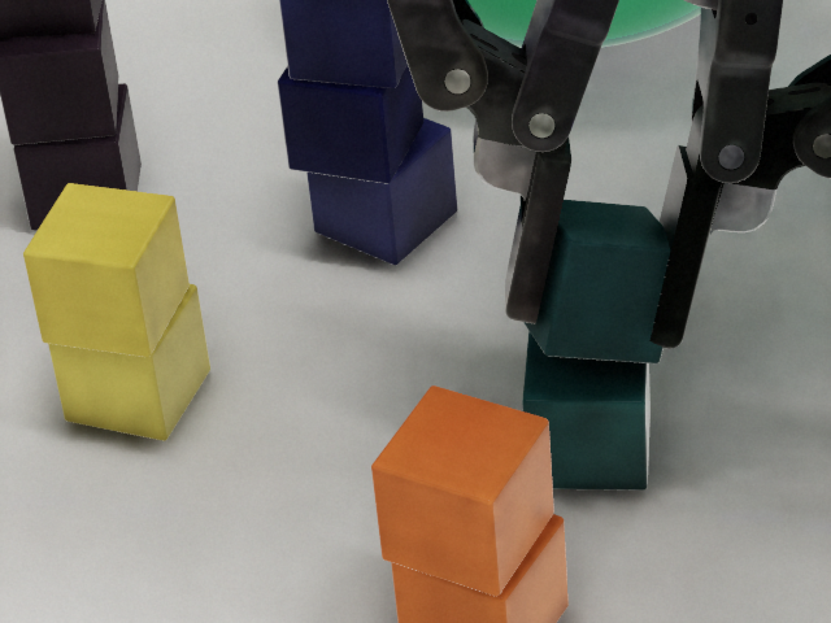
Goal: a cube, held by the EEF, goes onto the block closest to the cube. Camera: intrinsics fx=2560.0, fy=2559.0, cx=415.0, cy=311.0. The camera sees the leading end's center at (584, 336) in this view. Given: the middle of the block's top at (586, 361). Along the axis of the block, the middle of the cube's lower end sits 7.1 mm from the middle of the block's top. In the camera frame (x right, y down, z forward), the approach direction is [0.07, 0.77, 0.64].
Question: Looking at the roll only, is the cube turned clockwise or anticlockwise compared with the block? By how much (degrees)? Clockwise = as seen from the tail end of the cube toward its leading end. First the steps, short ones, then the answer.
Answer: Across its leading end, its midline runs from (527, 332) to (641, 340)
Matched to the block, that would run from (525, 324) to (644, 347)
So it's rolled about 18° anticlockwise
So: Anticlockwise, 18 deg
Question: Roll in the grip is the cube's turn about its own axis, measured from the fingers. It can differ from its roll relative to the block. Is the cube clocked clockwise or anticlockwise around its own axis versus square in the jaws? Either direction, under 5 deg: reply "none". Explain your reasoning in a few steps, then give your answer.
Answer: Across its leading end, its midline runs from (527, 332) to (641, 340)
Square in the fingers, that would run from (525, 325) to (644, 346)
So it's rolled about 15° anticlockwise
So: Anticlockwise
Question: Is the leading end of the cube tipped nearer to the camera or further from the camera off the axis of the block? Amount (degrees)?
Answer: Nearer, 19 deg
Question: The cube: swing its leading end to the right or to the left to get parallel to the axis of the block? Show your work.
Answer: Leading end at (584, 336)
20 mm back along its center line: (604, 247)
If it were straight, that would be at (581, 261)
The difference has a component of 23.2 px to the right
At about 4.88 px/mm, that's 23.2 / 4.88 = 4.8 mm
Its tail end leans asin(4.8 / 20) = 14° that way, so its leading end points to the left
So: Right
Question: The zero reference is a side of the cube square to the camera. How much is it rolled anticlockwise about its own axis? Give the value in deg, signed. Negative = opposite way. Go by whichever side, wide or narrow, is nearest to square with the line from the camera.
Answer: 22
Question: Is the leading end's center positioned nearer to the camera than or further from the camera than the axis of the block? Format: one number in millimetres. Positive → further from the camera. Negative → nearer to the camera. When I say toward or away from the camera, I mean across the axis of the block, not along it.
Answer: 0.0
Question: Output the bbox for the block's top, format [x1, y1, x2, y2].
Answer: [521, 322, 648, 403]
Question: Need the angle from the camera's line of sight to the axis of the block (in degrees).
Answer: 49 deg
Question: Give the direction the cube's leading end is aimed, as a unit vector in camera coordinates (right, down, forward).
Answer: [-0.18, 0.91, 0.36]
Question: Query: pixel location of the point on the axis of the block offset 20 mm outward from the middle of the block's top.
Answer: (583, 288)
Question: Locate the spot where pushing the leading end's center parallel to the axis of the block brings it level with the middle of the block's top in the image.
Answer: (585, 361)
